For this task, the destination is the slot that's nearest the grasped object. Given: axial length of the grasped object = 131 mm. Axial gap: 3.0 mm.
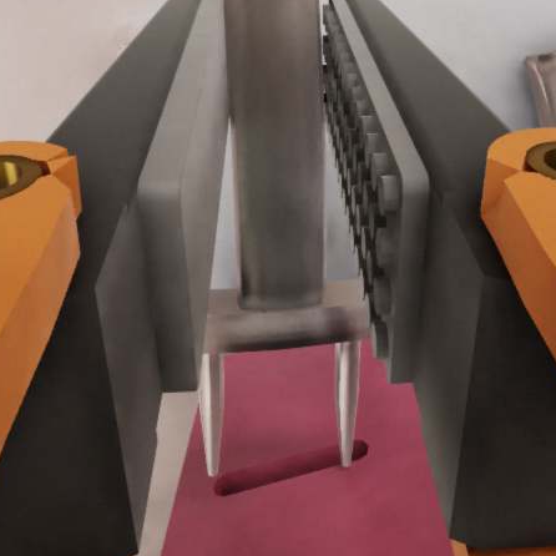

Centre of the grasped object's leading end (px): (279, 469)
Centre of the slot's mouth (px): (291, 467)
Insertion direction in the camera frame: [0.24, 0.96, 0.11]
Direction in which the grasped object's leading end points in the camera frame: [0.02, 0.98, 0.20]
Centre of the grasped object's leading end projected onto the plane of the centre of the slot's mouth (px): (283, 484)
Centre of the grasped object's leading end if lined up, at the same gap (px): (287, 453)
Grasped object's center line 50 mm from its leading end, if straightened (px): (209, 209)
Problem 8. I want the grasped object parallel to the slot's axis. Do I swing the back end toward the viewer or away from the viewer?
Away
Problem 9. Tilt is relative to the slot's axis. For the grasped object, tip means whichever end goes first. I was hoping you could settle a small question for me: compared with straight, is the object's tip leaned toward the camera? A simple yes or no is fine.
No
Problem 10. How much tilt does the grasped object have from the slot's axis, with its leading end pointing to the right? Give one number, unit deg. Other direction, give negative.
-12
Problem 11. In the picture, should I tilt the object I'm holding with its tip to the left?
No
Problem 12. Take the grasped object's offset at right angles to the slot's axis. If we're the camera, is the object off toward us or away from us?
toward us
